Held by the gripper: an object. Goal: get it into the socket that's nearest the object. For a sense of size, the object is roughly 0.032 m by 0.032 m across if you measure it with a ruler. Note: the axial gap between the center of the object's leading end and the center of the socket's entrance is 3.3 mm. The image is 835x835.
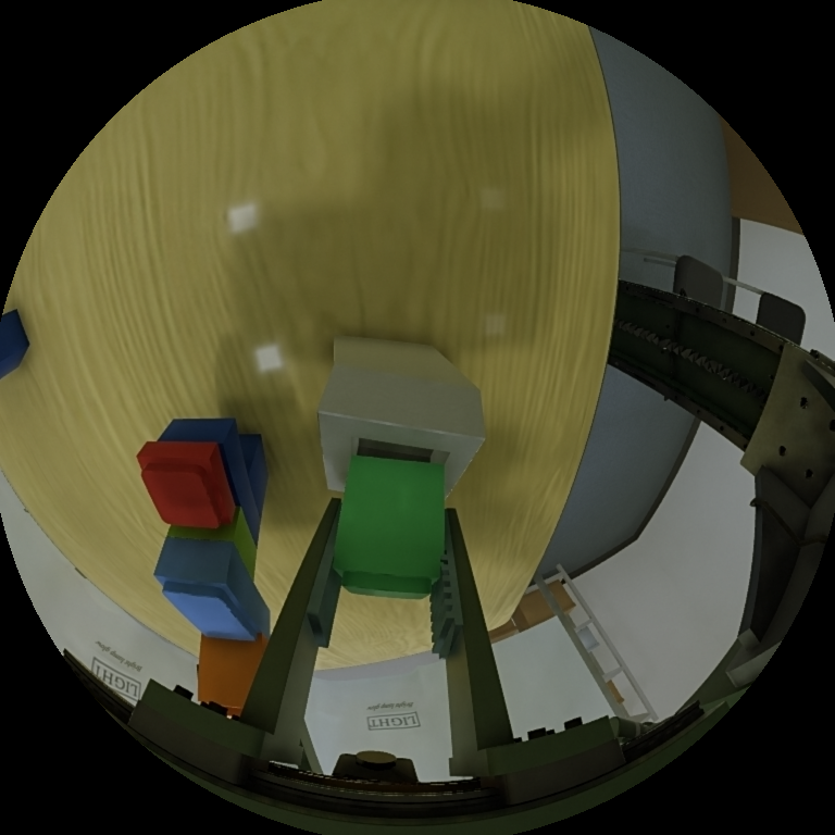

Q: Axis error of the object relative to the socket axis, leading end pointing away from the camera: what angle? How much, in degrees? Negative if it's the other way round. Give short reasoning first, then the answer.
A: If it were straight, the object would be seen about 63° from end-on
It's seen about 63° from end-on
Its back end leans 63 - 63 = 0°
Final answer: 0

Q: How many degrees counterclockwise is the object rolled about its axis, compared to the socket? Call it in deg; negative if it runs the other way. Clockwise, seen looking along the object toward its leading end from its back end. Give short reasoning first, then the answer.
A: Across its leading end, its midline runs from [354, 476] to [437, 484]
Matched to the socket, that would run from [354, 474] to [436, 485]
So it's rolled about 5° counterclockwise
Final answer: 5

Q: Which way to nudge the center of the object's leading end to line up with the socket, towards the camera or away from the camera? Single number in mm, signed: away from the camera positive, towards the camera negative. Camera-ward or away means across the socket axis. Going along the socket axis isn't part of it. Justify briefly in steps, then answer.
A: Leading end at [395, 480], socket at [395, 469]
Gap along the axis ≈ 3.3 mm
Pushed straight in, it lands at [396, 473]
Its miss has a component of 3.9 px away from the camera
Scale that way ≈ 1.26 px/mm
Offset = 3.9 / 1.26 = 3.1 mm
Final answer: -3.1

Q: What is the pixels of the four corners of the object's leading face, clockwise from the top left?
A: [351, 454], [444, 463], [431, 500], [357, 493]

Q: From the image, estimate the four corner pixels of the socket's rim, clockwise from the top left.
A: [351, 436], [450, 452], [428, 493], [350, 481]

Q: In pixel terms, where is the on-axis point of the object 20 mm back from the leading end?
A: [391, 530]

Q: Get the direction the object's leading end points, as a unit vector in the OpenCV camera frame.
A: [0.05, -0.77, 0.64]
